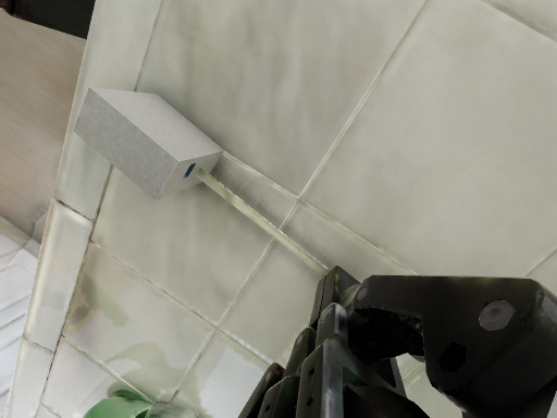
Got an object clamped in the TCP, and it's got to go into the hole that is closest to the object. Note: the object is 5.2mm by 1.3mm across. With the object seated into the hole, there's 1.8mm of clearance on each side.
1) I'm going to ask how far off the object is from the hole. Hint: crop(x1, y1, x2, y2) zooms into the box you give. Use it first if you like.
crop(150, 120, 260, 230)
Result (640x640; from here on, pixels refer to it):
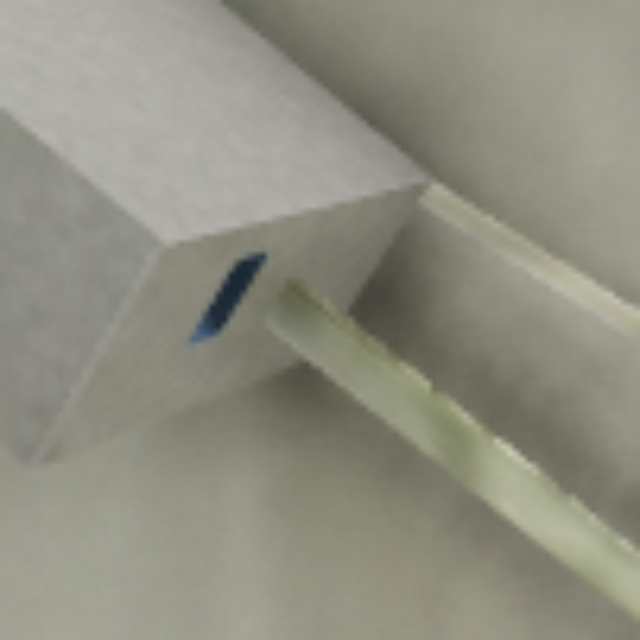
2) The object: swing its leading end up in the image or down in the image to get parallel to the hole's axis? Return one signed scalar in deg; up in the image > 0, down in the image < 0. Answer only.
1
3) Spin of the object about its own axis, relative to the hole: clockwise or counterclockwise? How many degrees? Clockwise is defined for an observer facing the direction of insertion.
Hard to tell from this view: probably between 38° clockwise and 12° counterclockwise. A closer look or another angle would help.
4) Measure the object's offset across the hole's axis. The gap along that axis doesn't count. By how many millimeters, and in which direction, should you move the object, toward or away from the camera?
8.6 mm toward the camera
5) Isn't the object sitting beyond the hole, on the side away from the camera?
Yes
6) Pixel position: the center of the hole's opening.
(228, 298)
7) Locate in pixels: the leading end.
(279, 300)
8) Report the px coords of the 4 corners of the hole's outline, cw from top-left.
(236, 261), (269, 252), (220, 332), (186, 344)
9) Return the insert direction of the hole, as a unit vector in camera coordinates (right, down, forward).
[-0.77, -0.64, 0.02]
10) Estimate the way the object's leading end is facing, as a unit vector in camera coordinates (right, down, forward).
[-0.78, -0.62, -0.02]
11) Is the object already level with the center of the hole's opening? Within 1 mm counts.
yes
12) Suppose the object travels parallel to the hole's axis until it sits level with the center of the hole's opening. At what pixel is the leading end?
(274, 296)
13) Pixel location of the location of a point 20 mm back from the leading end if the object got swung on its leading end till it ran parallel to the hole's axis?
(454, 446)
